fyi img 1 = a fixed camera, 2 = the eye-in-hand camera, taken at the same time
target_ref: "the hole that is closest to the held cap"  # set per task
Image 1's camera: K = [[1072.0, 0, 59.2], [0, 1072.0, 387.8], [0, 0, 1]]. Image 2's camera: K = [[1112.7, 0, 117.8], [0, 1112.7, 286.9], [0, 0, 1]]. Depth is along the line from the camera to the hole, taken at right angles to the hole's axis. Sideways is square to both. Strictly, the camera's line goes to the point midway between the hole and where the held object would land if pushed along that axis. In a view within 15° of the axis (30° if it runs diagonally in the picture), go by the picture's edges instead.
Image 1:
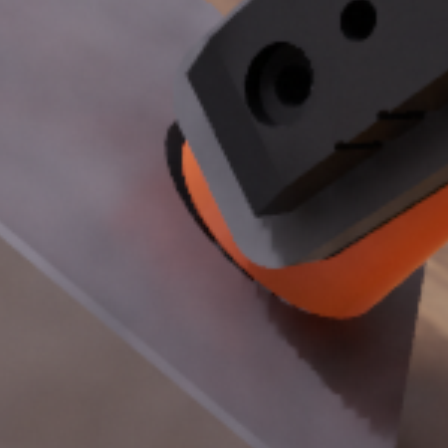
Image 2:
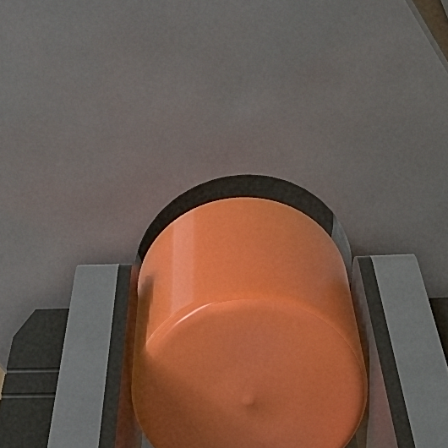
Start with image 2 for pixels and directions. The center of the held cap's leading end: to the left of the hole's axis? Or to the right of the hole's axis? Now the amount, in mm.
0.5 mm left

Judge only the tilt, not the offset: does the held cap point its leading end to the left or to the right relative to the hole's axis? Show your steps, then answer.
Leading end at (241, 292)
20 mm back along its center line: (247, 376)
If it were straight, that would be at (257, 375)
The difference has a component of 10.2 px to the left
At about 8.78 px/mm, that's 10.2 / 8.78 = 1.2 mm
Its back end leans asin(1.2 / 20) = 3° that way, so its leading end points to the right
Answer: Right

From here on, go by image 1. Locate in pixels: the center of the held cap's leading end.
(283, 216)

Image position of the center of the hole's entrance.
(268, 210)

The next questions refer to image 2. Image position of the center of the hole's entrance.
(242, 275)

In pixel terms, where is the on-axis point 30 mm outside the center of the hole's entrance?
(267, 405)

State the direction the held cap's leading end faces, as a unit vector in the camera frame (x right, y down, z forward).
[0.07, -0.48, 0.88]

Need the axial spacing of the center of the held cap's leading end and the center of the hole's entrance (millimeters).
1.2

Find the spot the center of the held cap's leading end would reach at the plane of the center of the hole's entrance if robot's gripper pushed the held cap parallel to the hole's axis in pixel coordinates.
(241, 287)

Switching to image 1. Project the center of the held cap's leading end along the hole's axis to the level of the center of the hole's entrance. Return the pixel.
(276, 223)

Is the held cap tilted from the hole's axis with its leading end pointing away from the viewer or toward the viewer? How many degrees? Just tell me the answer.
3° away

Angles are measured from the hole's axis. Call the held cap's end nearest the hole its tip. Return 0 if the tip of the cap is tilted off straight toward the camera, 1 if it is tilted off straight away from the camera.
1
